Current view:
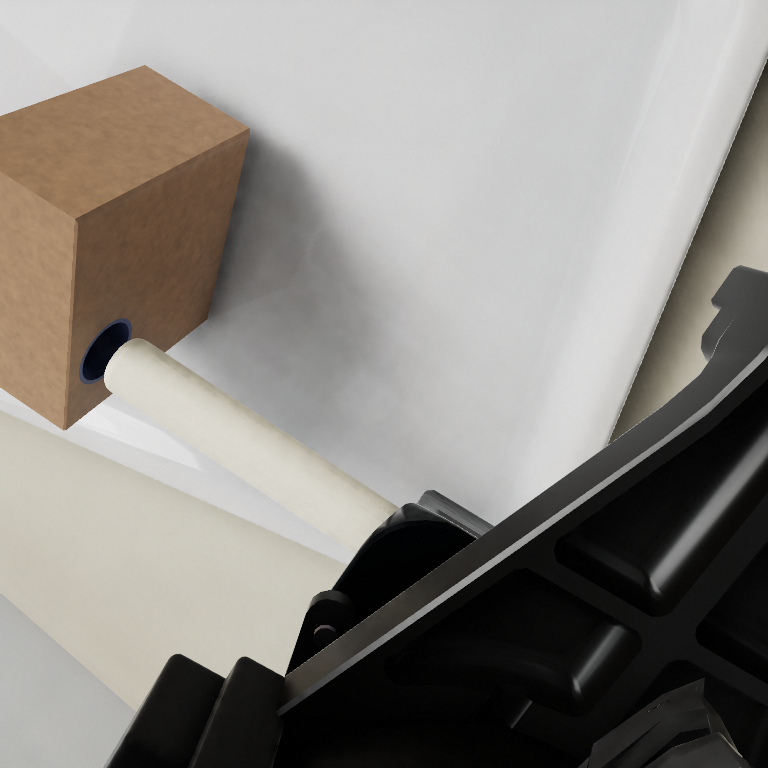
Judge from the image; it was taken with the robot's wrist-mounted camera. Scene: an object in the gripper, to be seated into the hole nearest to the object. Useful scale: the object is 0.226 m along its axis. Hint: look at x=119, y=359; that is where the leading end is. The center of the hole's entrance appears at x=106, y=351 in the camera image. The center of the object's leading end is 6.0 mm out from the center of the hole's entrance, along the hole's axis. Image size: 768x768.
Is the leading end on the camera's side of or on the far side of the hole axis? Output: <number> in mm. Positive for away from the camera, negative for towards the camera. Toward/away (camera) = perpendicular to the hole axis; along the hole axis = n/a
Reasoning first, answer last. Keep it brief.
Leading end at x=119, y=359, hole at x=106, y=351
Gap along the axis ≈ 6.0 mm
Pushed straight in, it lands at x=98, y=345
Its miss has a component of 9.9 px towards the camera
Scale that way ≈ 1.91 px/mm
Offset = 9.9 / 1.91 = 5.2 mm
=> -5.2
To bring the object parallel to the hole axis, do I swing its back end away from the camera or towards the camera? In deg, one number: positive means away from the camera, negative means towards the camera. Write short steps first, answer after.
If it were straight, the object would be seen about 66° from end-on
It's seen about 71° from end-on
Its back end leans 71 - 66 = 5° away from the camera, so its leading end points towards the camera
=> -5
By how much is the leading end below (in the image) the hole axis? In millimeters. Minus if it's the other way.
-0.1
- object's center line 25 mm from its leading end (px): x=209, y=419
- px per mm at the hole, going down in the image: 4.3
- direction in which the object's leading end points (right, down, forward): [-0.84, -0.55, 0.04]
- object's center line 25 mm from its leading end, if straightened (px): x=208, y=418
